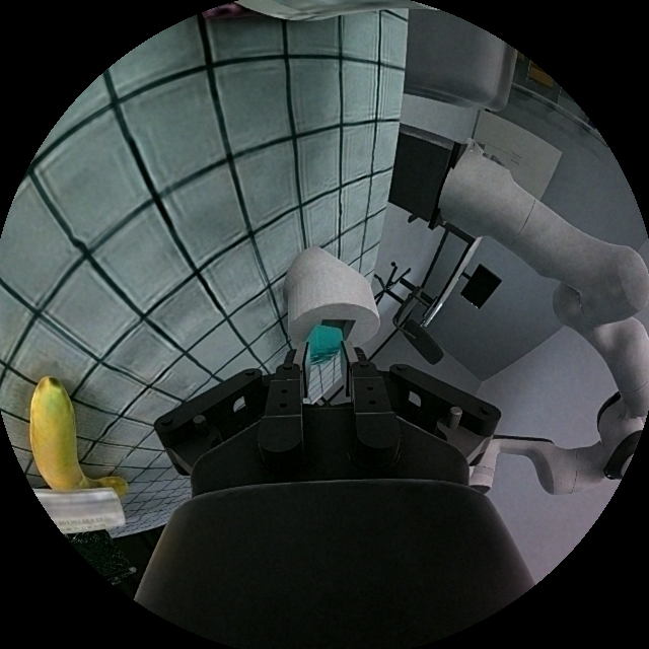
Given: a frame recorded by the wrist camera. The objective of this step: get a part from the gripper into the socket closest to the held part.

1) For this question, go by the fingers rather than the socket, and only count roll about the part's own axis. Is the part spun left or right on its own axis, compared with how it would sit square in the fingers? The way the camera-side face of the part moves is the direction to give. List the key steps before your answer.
Across its leading end, its midline runs from x=308, y=334 to x=333, y=338
Square in the fingers, that would run from x=308, y=337 to x=334, y=335
So it's rolled about 23° right
Answer: Right
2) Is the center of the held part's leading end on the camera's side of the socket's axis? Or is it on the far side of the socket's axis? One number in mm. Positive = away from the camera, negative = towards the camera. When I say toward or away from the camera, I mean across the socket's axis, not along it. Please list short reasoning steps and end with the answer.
Leading end at x=321, y=336, socket at x=334, y=332
Gap along the axis ≈ 0.4 mm
Pushed straight in, it lands at x=321, y=335
Its miss has a component of 2.3 px away from the camera
Scale that way ≈ 0.69 px/mm
Offset = 2.3 / 0.69 = 3.3 mm
Answer: 3.3
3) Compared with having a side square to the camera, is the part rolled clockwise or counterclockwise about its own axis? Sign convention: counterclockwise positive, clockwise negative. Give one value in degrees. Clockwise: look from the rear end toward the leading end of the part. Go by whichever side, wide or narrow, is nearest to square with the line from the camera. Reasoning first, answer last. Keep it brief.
Across its leading end, its midline runs from x=308, y=334 to x=333, y=338
Square to the camera, that would run from x=308, y=337 to x=334, y=335
So it's rolled about 24° clockwise
Answer: -24
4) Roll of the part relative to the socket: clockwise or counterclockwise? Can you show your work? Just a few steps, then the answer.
Across its leading end, its midline runs from x=308, y=334 to x=333, y=338
Matched to the socket, that would run from x=308, y=336 to x=334, y=336
So it's rolled about 13° clockwise
Answer: Clockwise
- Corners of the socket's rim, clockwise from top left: x=322, y=319, x=356, y=320, x=345, y=342, x=315, y=342
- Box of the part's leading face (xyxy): [302, 323, 341, 346]
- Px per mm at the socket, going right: 1.4
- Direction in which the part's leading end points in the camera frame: [-0.08, -0.82, 0.56]
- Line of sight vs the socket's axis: 59 degrees
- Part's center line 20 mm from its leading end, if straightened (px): x=323, y=360
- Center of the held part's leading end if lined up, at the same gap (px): x=334, y=332
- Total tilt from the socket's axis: 1 degree
